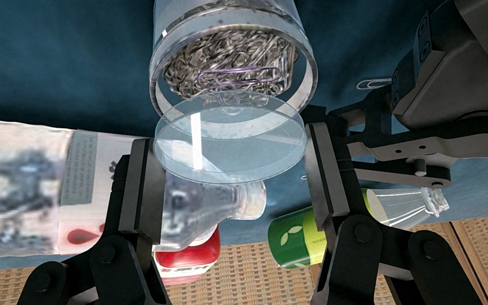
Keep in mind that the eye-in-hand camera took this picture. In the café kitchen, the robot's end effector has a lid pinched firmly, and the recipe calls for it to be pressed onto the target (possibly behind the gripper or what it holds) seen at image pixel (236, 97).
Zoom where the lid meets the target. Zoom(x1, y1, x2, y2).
zoom(110, 0, 410, 300)
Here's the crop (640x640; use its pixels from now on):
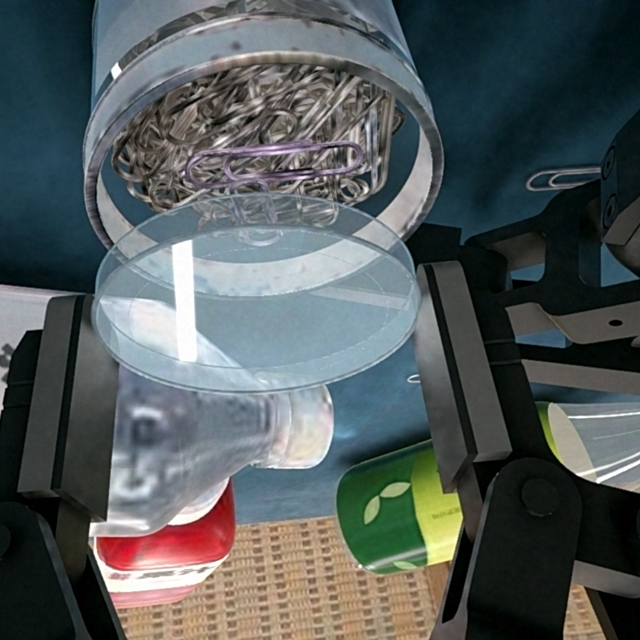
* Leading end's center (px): (258, 299)
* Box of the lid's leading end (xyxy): [95, 192, 414, 367]
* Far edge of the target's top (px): (278, 299)
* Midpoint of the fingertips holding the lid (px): (259, 311)
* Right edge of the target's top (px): (443, 184)
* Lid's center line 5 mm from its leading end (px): (259, 321)
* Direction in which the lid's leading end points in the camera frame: [-0.07, -0.87, 0.50]
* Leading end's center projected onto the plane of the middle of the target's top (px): (257, 290)

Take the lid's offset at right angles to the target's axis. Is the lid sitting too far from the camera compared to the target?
Yes

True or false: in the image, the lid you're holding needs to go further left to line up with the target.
False

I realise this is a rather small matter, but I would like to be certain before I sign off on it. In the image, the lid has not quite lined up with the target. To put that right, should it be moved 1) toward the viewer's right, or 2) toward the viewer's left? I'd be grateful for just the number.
1

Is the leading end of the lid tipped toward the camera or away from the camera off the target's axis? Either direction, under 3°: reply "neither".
neither
